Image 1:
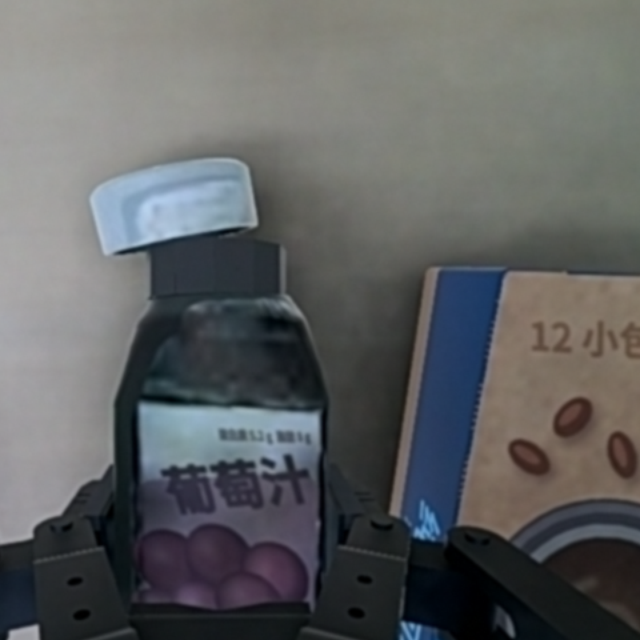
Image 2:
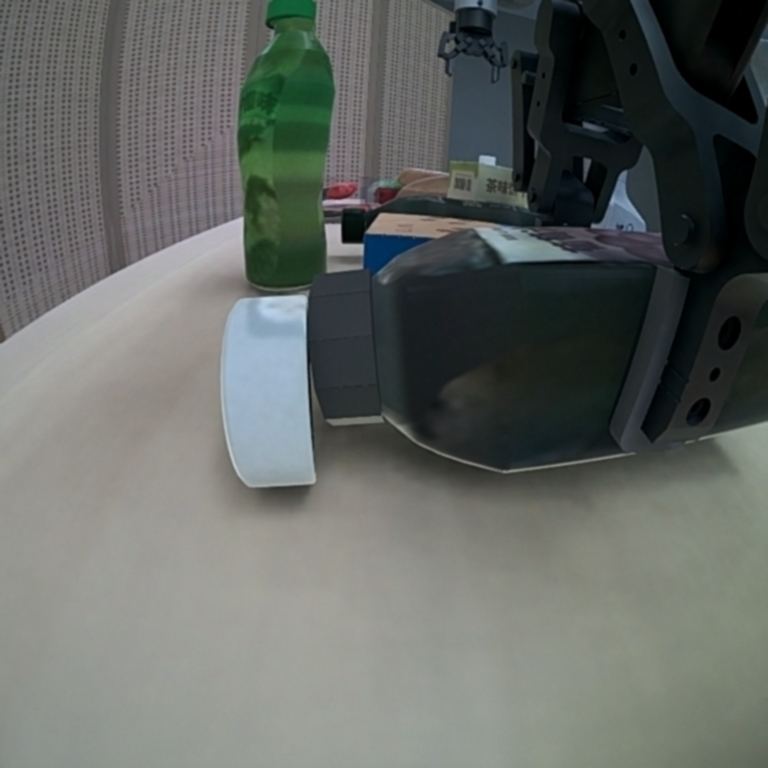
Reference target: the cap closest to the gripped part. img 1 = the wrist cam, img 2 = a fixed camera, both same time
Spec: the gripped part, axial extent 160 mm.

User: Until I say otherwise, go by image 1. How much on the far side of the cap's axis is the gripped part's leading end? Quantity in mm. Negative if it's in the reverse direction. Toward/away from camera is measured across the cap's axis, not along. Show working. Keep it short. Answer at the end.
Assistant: Image 1: leading end at (216, 250), cap at (181, 240)
Image 2: leading end at (326, 349), cap at (309, 389)
Let g be the gap along the axis, d the offset away from image 1's camera, and s the offset to the right in image 1
s ≈ 8.7 mm
In image 1 it looks 4.1 mm out along the axis: 1.0 g + 0.06 d = 4.1
In image 2 it looks -9.6 mm across the axis (down is positive): 0.88 d - 0.48 s = -9.6
Solving: g = 4.5 mm, d = -6.2 mm
=> -6.2
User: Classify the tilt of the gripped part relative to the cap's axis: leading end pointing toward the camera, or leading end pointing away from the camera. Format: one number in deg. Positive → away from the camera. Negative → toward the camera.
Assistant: 8
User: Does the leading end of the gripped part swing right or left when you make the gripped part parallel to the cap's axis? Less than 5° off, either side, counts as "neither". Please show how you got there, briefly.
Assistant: Leading end at (216, 250)
50 mm back along its center line: (217, 434)
If it were straight, that would be at (248, 425)
The difference has a component of 31.4 px left
At about 3.49 px/mm, that's 31.4 / 3.49 = 9.0 mm
Its back end leans asin(9.0 / 50) = 10° that way, so its leading end points right
=> Left
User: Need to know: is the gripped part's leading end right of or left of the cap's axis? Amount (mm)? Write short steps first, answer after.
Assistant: Leading end at (216, 250), cap at (181, 240)
Gap along the axis ≈ 4.5 mm
Pushed straight in, it lands at (212, 233)
Its miss has a component of 32.0 px right
Scale that way ≈ 3.69 px/mm
Offset = 32.0 / 3.69 = 8.7 mm
=> Right, 8.7 mm
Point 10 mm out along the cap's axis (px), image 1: (188, 277)
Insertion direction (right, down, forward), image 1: [-0.18, -0.95, -0.26]
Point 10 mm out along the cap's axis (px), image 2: (352, 387)
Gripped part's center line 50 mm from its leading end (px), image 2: (528, 332)
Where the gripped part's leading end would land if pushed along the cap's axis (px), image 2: (308, 349)
